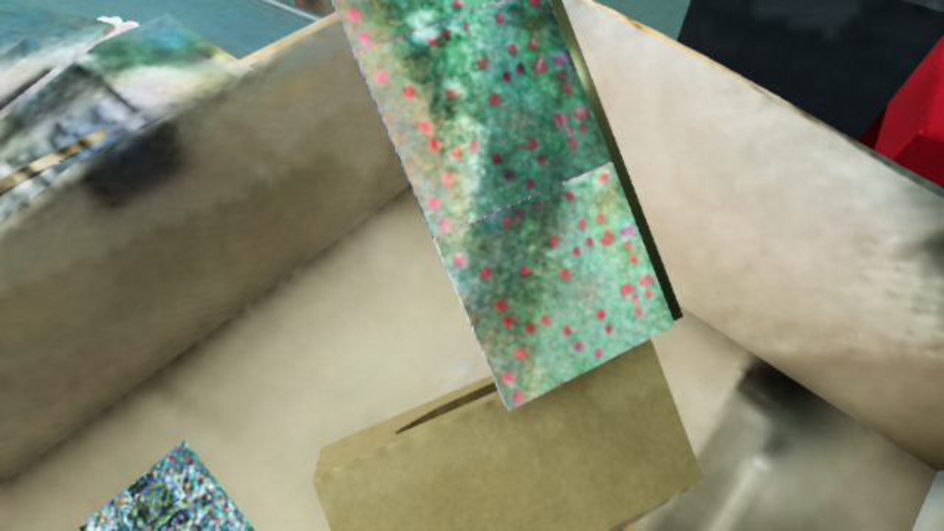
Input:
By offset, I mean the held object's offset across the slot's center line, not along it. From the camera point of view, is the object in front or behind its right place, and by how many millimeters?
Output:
In front, 14.9 mm

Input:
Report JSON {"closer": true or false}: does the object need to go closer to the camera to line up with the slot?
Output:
{"closer": false}

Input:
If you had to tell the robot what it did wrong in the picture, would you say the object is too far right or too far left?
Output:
I'd say it's too far right.

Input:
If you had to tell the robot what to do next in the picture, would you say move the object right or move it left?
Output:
I'd say move it left.

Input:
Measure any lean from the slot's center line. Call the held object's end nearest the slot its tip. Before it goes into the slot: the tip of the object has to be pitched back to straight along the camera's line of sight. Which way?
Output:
Toward the lens

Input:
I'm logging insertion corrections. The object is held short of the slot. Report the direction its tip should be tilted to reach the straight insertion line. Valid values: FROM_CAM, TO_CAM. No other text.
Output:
TO_CAM

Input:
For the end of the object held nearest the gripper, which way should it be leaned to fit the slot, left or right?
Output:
right

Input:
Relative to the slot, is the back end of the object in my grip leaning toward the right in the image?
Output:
No

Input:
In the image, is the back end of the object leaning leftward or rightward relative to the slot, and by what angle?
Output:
Leftward, 2.0°
